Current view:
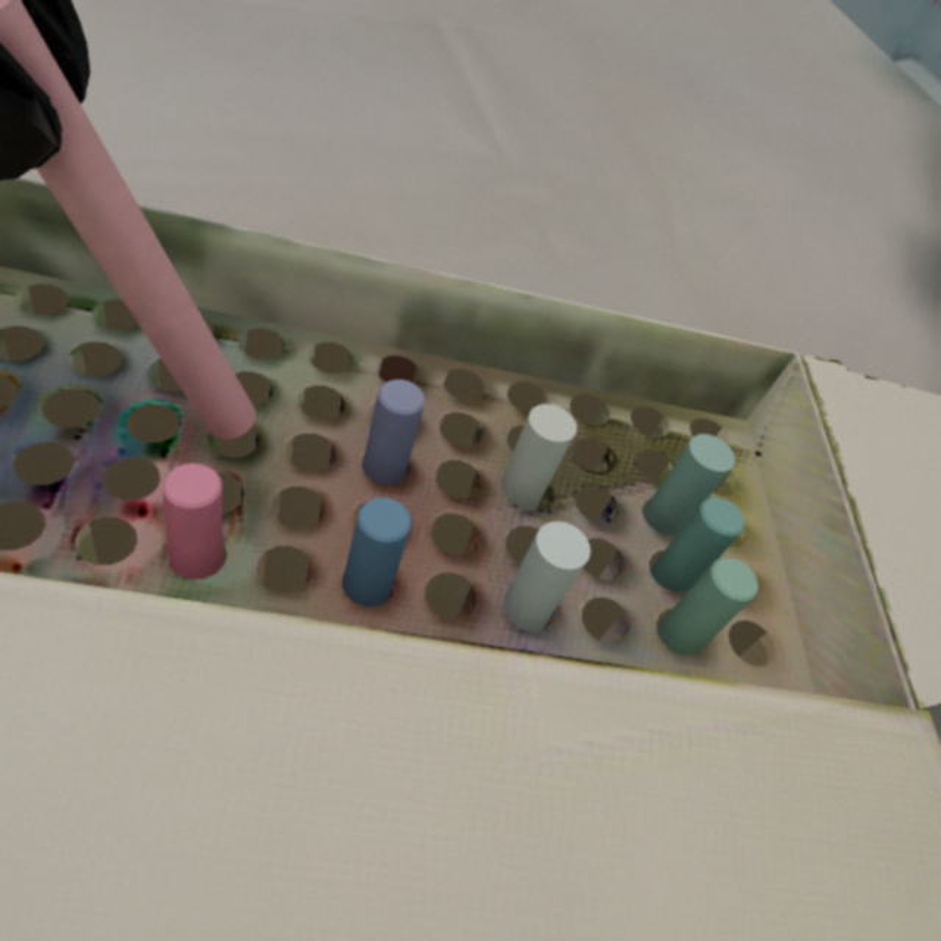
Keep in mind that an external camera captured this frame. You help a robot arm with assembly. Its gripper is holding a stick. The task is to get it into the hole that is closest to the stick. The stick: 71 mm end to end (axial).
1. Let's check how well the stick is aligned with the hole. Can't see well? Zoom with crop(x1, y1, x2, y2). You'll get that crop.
crop(120, 280, 360, 520)
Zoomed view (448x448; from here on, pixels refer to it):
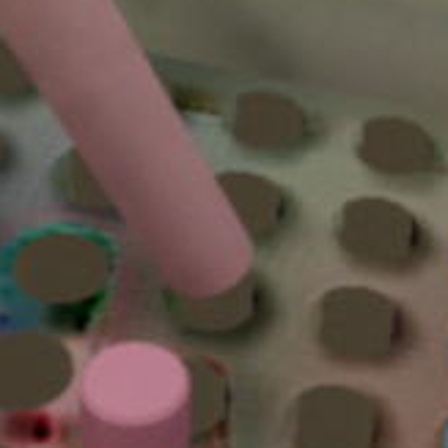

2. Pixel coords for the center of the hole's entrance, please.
[211, 294]

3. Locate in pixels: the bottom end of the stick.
[207, 260]

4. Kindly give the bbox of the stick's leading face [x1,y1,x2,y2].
[162, 223, 253, 297]

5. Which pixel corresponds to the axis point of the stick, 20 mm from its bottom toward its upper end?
[118, 115]

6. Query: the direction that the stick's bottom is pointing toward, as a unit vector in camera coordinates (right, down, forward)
[0.11, 0.54, 0.84]

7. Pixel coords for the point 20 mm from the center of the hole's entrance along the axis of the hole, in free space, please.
[214, 143]

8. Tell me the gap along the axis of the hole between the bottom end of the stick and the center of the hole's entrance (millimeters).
4.8 mm

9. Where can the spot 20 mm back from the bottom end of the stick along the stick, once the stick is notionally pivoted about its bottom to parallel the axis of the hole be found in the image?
[210, 99]

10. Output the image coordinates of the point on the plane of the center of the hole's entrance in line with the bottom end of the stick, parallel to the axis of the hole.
[207, 293]

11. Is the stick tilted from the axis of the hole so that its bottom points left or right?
right

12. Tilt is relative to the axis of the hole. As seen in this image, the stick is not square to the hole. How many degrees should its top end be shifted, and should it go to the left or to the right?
20.9 degrees, to the right

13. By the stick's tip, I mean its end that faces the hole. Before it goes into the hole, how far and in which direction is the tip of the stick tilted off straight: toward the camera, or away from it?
3.3° away from the camera
